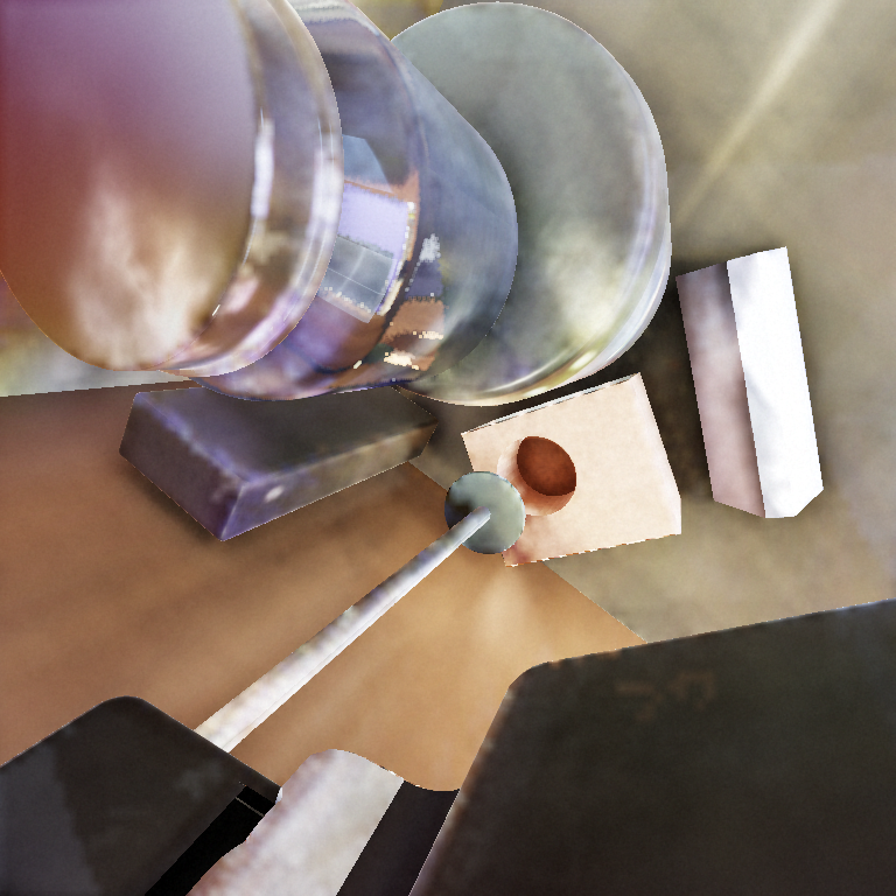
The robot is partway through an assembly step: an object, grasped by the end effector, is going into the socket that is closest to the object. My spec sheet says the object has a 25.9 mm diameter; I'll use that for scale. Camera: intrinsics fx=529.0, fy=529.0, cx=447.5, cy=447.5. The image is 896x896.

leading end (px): (484, 511)
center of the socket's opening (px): (535, 476)
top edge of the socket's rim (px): (536, 436)
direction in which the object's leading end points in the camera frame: [0.40, -0.17, 0.90]
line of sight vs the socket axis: 19 degrees
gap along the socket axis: 33.7 mm
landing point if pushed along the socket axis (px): (515, 485)
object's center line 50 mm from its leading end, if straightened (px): (410, 576)
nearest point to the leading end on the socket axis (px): (507, 502)
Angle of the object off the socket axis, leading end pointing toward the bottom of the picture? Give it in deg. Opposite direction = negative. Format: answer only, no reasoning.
0
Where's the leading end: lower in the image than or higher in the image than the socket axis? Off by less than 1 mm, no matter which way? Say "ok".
lower
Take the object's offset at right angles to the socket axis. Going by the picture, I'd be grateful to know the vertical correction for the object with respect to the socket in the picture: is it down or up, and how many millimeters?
Up, 4.0 mm
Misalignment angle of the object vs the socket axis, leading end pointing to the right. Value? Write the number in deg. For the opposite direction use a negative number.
0
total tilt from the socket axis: 1 degree
